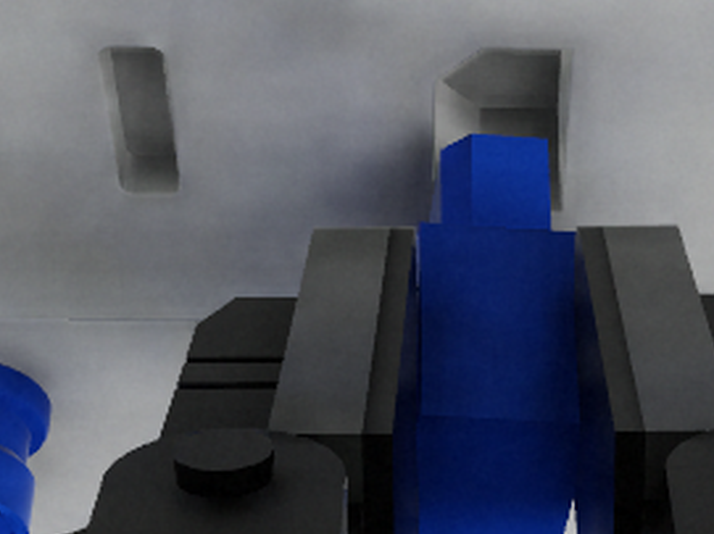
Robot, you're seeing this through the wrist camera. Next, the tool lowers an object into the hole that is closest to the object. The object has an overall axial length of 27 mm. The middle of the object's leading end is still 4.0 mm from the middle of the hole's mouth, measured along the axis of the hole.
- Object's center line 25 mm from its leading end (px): [487, 483]

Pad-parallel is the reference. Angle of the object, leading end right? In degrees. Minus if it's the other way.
0
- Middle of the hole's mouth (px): [501, 134]
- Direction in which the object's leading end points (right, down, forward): [-0.03, -0.79, 0.61]

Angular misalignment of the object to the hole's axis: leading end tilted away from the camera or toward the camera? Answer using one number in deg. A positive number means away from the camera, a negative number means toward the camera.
0

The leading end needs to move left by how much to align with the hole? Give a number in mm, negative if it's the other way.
-1.5
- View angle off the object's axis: 51 deg
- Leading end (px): [482, 206]

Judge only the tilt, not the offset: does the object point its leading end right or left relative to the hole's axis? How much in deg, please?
Left, 1 deg
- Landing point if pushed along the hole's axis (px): [482, 166]
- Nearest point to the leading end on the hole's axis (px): [501, 174]

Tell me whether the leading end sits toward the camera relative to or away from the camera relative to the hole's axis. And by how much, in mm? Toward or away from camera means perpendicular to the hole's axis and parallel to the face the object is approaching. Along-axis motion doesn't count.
Away, 3.7 mm

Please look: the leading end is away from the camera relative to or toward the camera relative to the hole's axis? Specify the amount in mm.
Away, 3.7 mm
